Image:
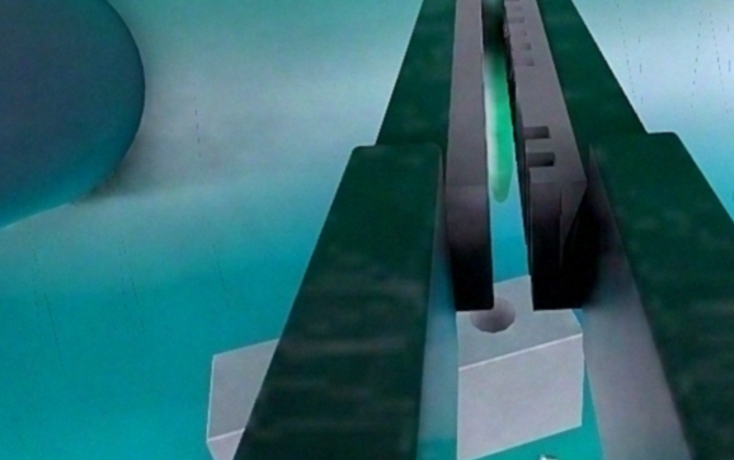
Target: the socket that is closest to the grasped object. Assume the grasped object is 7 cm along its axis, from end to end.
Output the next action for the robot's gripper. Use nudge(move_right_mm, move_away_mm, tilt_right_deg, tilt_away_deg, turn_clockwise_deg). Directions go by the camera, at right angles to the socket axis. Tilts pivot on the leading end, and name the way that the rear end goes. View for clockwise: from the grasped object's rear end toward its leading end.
nudge(-2.7, 0.7, 0, 8, 0)
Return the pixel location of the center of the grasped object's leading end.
(500,206)
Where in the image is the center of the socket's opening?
(492,314)
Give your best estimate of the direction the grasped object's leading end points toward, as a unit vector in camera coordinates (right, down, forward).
[0.03, 0.78, 0.62]
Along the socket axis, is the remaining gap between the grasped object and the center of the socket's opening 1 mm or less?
no
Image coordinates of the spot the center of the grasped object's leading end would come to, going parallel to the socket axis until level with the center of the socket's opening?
(506,316)
